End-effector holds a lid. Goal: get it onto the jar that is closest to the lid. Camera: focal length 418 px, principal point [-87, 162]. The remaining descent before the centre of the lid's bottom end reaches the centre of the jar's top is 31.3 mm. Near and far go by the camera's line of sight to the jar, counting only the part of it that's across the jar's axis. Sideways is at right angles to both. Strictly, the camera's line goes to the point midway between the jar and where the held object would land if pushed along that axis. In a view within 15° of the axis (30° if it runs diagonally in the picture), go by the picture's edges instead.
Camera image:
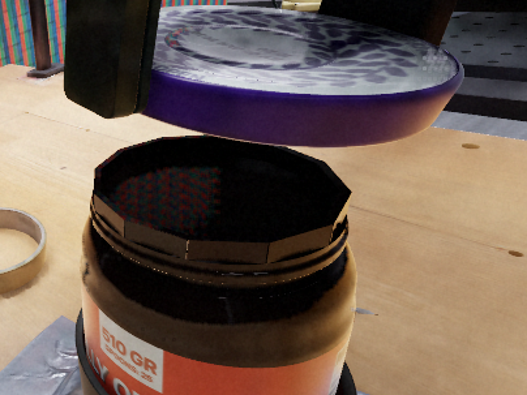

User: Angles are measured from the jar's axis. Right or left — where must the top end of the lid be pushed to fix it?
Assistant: It must be pushed to the left.
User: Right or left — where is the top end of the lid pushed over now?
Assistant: It is pushed over to the right.
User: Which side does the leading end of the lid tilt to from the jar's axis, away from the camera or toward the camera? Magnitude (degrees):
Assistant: 0°
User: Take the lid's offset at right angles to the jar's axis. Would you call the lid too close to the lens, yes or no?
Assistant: Yes
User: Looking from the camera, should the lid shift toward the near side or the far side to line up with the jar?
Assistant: Far side
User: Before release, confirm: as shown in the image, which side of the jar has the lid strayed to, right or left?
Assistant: Right
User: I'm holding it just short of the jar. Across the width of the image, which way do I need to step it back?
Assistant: To the left.
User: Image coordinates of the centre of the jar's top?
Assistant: [203, 178]
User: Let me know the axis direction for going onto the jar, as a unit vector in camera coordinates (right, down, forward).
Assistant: [0.23, 0.88, 0.42]
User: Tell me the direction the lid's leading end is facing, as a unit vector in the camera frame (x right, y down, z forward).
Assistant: [0.06, 0.84, 0.53]
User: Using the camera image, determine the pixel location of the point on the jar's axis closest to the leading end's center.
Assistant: [210, 73]
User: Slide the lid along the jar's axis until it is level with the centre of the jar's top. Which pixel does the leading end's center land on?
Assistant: [221, 190]
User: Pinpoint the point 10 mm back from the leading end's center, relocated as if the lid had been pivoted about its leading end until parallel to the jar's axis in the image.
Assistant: [235, 38]
